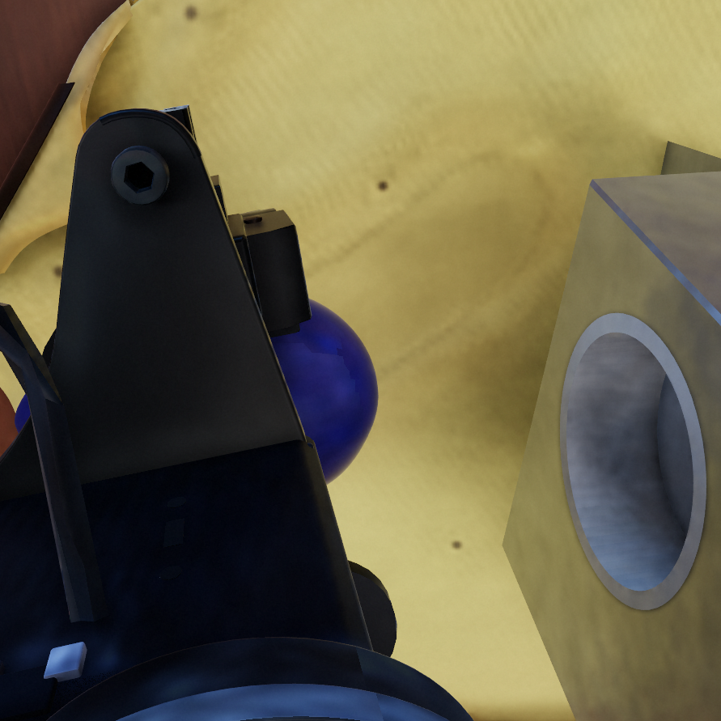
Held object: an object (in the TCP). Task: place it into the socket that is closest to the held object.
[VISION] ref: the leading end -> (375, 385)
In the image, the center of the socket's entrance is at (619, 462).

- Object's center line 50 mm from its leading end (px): (92, 417)
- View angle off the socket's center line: 62.7°
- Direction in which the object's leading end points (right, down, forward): [0.99, -0.11, 0.13]
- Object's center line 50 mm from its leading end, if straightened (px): (91, 413)
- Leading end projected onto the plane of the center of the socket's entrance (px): (541, 369)
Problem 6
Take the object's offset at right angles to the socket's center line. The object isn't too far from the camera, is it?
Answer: Yes, it is.
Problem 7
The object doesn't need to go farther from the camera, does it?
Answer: No, it doesn't.
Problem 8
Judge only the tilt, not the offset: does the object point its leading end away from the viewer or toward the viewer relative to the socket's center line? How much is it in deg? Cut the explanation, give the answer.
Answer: Toward, 1.0°
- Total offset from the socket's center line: 30.7 mm
